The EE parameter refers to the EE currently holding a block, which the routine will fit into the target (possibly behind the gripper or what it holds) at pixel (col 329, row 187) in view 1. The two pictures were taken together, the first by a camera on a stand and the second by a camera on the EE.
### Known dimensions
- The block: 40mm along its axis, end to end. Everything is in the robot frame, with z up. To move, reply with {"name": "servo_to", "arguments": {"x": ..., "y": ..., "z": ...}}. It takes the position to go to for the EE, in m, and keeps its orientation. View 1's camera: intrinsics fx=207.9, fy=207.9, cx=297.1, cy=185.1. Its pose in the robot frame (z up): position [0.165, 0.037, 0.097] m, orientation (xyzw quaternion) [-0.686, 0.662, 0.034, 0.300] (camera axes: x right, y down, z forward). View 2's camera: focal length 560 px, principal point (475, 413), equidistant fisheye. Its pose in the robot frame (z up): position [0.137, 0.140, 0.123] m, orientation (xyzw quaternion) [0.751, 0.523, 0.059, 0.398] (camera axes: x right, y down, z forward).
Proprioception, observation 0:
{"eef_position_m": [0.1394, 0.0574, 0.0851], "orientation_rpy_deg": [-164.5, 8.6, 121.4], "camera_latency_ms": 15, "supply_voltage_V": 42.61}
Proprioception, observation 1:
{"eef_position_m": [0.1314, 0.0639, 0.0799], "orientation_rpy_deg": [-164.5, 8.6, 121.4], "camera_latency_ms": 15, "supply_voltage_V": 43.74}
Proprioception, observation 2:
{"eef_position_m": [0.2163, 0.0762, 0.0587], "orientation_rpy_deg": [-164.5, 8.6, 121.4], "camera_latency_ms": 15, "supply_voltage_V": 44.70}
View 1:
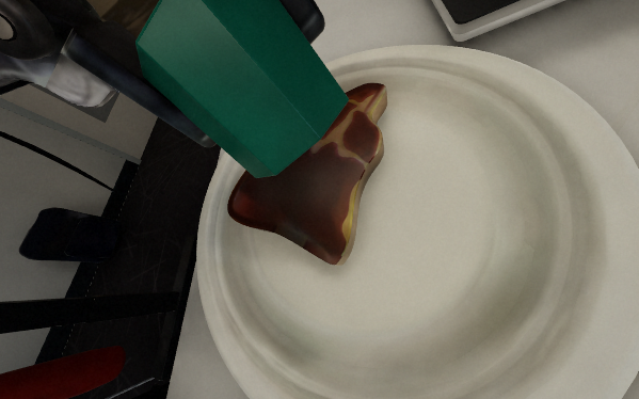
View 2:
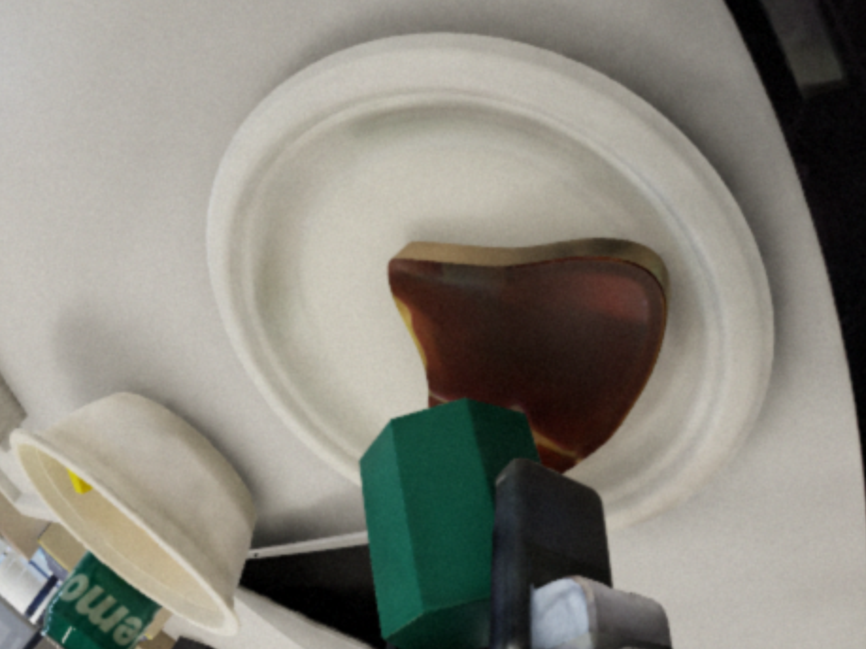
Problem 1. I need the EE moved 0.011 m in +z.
{"name": "servo_to", "arguments": {"x": 0.2163, "y": 0.0762, "z": 0.0697}}
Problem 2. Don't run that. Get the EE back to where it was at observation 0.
{"name": "servo_to", "arguments": {"x": 0.1394, "y": 0.0574, "z": 0.0851}}
